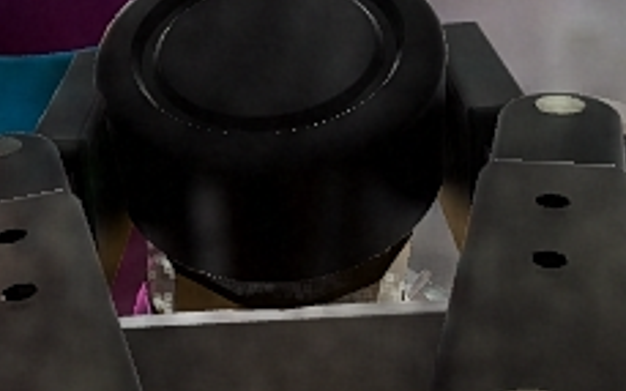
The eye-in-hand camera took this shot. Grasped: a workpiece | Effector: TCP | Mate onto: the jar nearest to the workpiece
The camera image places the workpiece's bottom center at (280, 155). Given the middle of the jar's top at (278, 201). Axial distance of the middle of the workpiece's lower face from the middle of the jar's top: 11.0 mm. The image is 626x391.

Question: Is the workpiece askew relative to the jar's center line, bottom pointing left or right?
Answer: right
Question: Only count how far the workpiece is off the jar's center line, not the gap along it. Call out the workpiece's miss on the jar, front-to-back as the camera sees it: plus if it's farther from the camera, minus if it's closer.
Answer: -2 mm
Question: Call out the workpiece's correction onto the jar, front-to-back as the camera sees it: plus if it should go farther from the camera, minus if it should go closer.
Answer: +2 mm
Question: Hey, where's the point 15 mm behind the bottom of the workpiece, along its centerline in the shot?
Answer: (270, 70)
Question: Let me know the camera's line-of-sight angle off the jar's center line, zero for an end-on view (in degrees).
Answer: 45 degrees
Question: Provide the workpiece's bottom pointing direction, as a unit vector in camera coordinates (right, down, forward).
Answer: [0.11, 0.77, 0.63]
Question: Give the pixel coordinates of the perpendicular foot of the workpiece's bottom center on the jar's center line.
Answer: (281, 144)
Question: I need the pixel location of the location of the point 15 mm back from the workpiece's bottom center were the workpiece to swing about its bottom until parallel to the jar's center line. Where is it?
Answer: (285, 67)
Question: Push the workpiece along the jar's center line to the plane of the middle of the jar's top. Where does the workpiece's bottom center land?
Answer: (277, 212)
